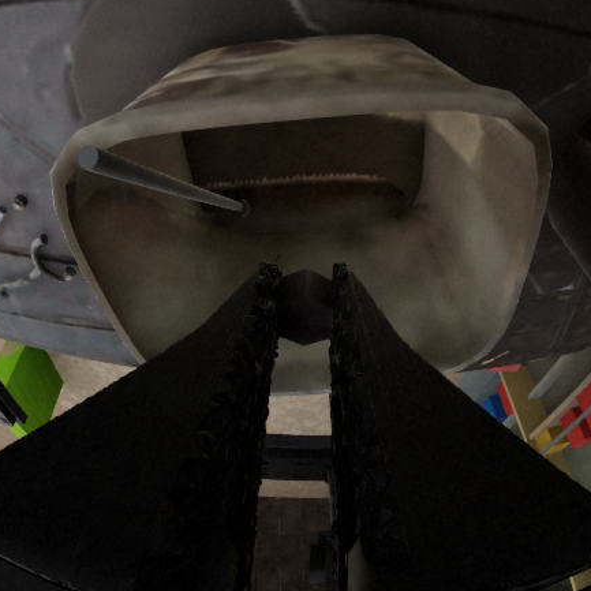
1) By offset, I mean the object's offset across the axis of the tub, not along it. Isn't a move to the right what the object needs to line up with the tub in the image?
Yes
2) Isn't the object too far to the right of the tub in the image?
No
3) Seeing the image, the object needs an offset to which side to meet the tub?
The right
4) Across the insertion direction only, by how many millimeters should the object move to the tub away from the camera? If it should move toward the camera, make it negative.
+1.0 mm
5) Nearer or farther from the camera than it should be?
nearer
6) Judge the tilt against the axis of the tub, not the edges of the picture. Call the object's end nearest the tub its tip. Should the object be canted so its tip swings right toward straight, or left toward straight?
Left
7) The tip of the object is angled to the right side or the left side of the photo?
It is angled to the right side.
